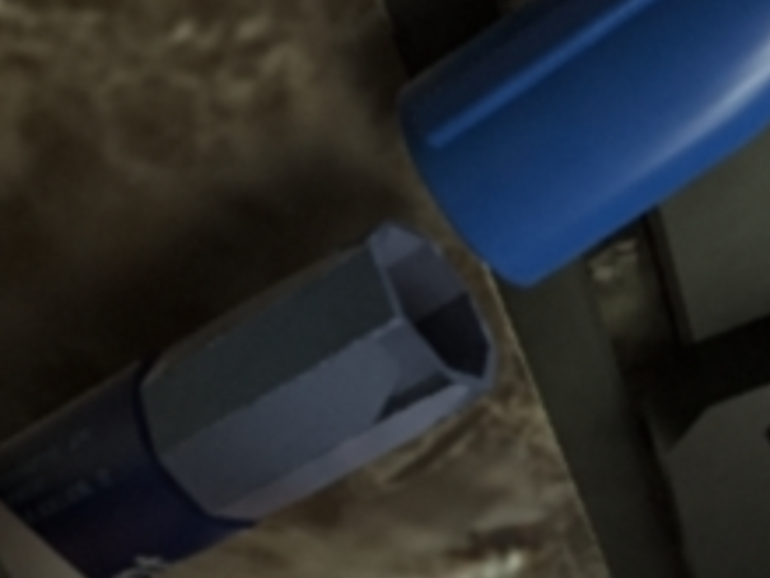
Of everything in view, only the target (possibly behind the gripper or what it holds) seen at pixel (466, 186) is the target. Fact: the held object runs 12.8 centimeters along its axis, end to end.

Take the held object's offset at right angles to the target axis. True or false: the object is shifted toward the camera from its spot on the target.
True
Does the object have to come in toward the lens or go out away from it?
out
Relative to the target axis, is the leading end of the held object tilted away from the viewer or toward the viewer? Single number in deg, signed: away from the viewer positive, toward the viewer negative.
-2
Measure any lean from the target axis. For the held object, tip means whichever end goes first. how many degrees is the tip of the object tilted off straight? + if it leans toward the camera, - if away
+2°
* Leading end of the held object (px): (436, 301)
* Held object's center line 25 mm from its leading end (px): (227, 425)
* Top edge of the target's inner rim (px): (406, 95)
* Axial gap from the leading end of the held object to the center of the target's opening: 7.2 mm
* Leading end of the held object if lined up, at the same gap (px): (401, 228)
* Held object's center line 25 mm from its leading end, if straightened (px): (223, 427)
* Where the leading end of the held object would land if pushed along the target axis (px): (504, 259)
